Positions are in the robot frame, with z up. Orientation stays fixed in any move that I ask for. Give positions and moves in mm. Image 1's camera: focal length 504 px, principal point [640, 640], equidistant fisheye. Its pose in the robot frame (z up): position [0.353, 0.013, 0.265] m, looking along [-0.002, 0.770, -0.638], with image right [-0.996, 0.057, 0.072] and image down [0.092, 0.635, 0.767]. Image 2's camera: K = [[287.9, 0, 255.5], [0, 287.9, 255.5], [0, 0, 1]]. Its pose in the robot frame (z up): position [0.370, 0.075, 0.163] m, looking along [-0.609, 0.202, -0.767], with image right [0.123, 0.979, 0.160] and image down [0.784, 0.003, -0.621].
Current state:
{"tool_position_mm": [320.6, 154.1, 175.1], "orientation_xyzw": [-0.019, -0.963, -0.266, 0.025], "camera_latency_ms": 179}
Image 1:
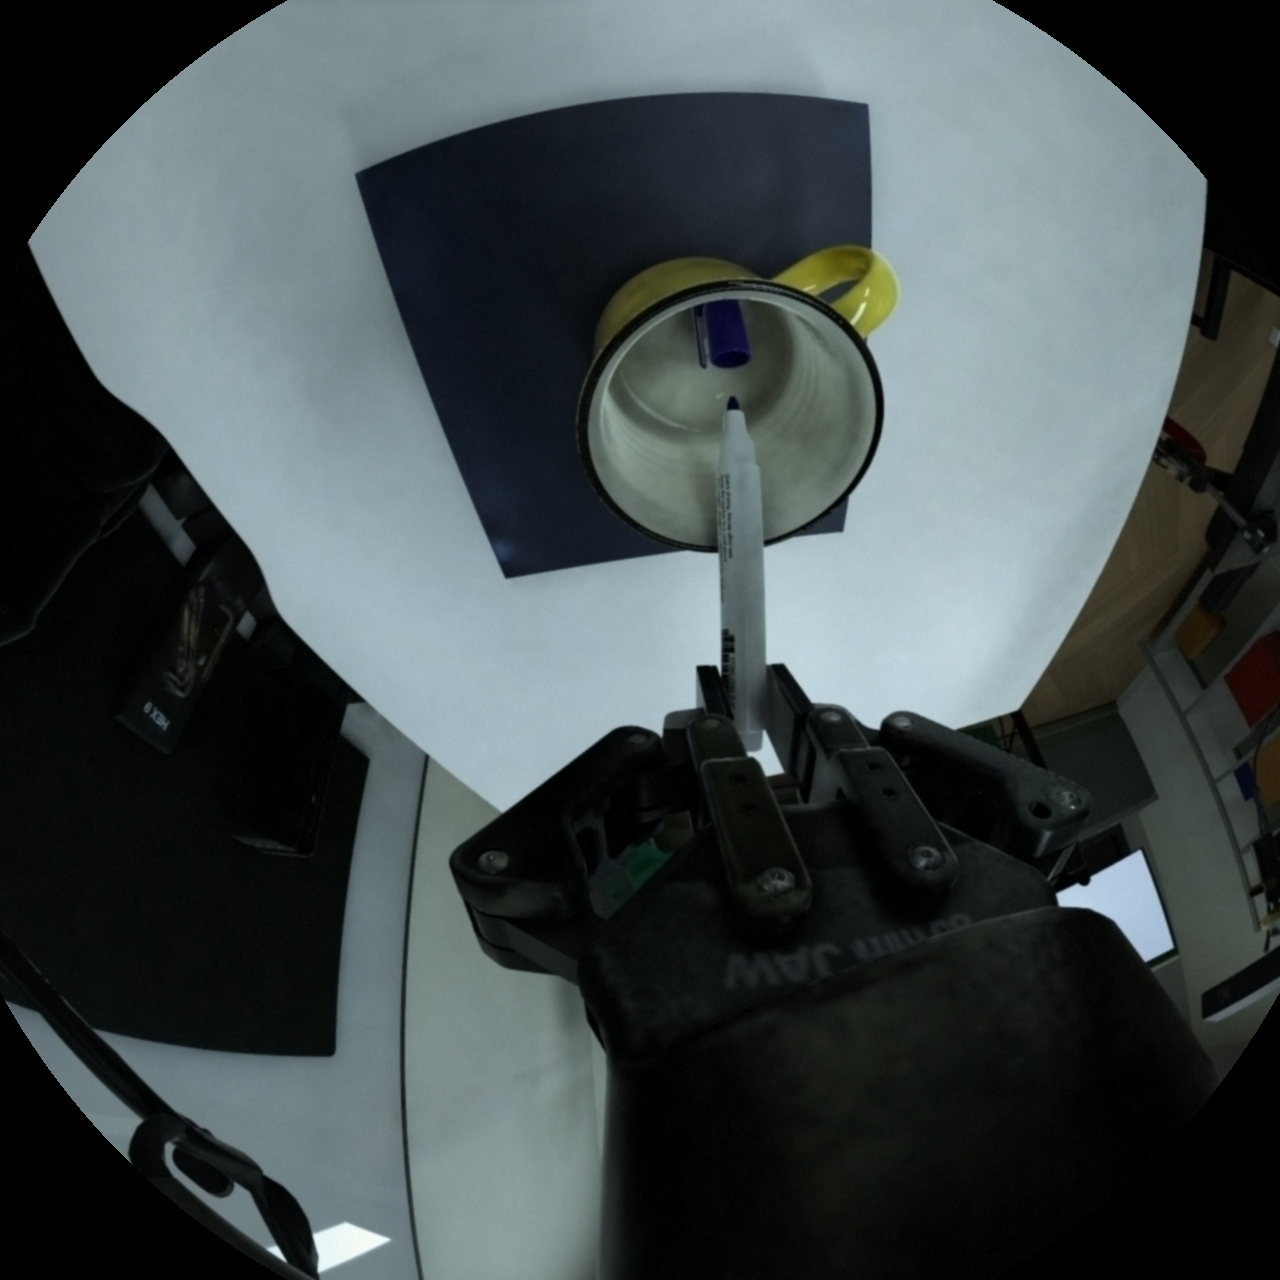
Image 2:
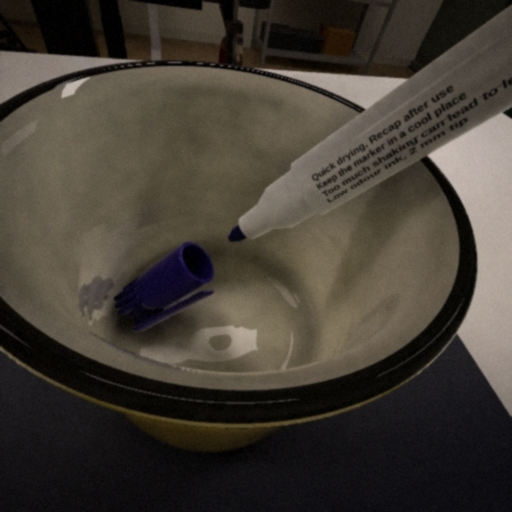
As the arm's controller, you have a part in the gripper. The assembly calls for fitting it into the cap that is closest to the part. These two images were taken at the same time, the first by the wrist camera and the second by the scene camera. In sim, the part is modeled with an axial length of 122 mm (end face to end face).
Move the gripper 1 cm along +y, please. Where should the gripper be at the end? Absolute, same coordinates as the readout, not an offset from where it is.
[320.6, 164.1, 175.1]
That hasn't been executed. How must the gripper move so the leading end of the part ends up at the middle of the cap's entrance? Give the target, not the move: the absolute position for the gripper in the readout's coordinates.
[317.9, 144.9, 160.6]
